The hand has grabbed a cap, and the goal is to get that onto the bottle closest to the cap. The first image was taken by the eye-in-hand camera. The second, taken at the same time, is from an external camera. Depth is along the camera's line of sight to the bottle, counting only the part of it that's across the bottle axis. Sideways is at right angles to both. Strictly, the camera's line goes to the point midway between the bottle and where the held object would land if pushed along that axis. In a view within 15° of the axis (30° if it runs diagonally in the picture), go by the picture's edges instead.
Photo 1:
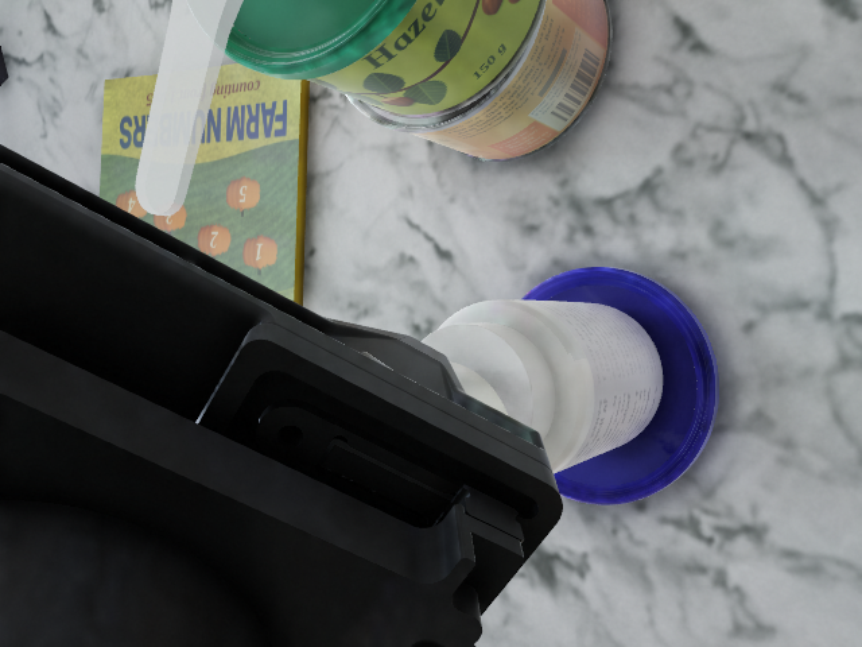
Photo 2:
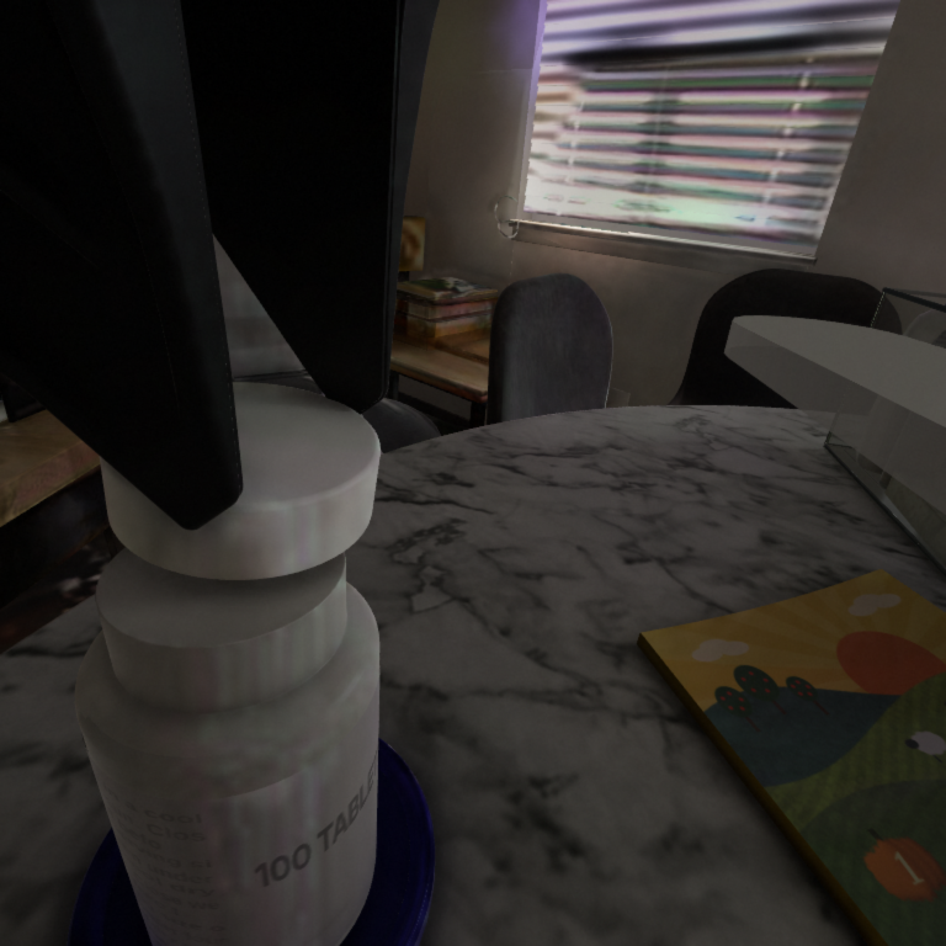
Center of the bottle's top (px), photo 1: (463, 399)
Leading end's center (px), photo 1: (439, 449)
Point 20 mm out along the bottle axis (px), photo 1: (423, 406)
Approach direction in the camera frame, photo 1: [0.53, -0.01, 0.85]
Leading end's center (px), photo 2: (250, 500)
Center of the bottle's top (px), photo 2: (228, 564)
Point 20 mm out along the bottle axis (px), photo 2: (214, 463)
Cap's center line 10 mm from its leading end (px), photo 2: (249, 455)
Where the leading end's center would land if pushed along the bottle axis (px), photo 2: (253, 523)
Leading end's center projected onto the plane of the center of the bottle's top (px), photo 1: (449, 446)

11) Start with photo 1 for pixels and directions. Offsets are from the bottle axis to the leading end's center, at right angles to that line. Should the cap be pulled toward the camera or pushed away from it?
pulled

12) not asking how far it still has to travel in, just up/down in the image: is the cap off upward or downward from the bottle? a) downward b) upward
a

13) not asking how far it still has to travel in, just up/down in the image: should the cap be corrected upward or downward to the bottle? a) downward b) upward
b

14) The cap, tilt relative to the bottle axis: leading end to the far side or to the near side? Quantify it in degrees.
3° to the near side

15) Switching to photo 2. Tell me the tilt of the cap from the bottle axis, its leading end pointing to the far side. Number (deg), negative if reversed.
6

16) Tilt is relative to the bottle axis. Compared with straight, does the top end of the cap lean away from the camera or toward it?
toward

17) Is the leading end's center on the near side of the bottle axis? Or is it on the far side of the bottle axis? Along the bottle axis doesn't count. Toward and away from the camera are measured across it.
Far side

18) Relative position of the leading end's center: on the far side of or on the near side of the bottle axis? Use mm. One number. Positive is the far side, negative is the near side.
13
